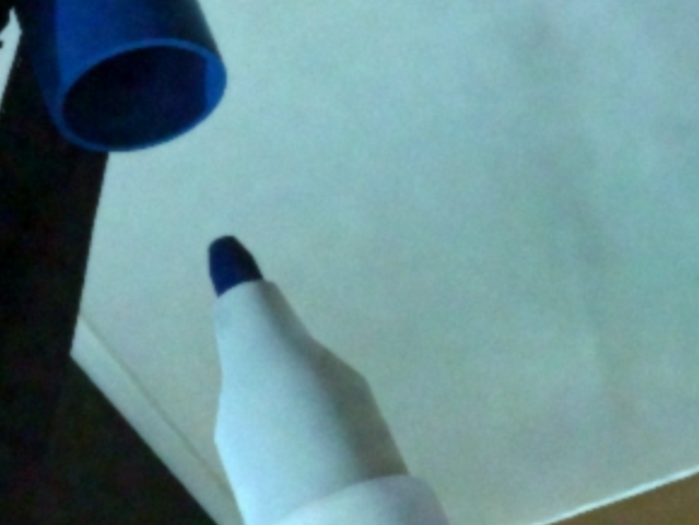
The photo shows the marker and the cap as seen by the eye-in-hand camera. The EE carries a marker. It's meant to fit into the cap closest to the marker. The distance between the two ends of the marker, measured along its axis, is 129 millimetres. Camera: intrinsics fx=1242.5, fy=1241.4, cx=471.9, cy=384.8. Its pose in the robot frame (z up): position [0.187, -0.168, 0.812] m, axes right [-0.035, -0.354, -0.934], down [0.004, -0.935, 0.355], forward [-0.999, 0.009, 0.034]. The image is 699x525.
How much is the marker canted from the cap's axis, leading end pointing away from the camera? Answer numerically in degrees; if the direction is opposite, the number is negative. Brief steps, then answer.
If it were straight, the marker would be seen about 62° from end-on
It's seen about 57° from end-on
Its tail end leans 62 - 57 = 5° toward the camera, so its leading end points away from the camera
Answer: 5
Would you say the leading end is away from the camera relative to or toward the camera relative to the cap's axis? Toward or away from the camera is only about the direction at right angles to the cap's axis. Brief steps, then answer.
Leading end at (220, 238), cap at (141, 98)
Gap along the axis ≈ 14.3 mm
Pushed straight in, it lands at (167, 102)
Its miss has a component of 11.9 px away from the camera
Scale that way ≈ 6.87 px/mm
Offset = 11.9 / 6.87 = 1.7 mm
Answer: away
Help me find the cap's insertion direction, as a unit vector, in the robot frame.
[-0.29, 0.95, 0.06]
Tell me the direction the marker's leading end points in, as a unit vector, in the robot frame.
[-0.36, 0.93, 0.09]
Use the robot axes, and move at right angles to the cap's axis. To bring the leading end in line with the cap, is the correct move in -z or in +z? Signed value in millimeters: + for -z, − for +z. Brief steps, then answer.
Move right ≈ -1.9 mm, along [-0.19, 0.01, -0.98]
Move away from the camera ≈ -1.7 mm, along [-0.94, -0.30, 0.18]
z: -1.9 × -0.98 + -1.7 × 0.18 = 1.6 mm
Answer: -1.6
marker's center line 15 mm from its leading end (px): (281, 387)
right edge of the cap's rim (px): (216, 73)
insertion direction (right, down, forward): [-0.39, -0.87, 0.31]
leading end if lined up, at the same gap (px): (194, 237)
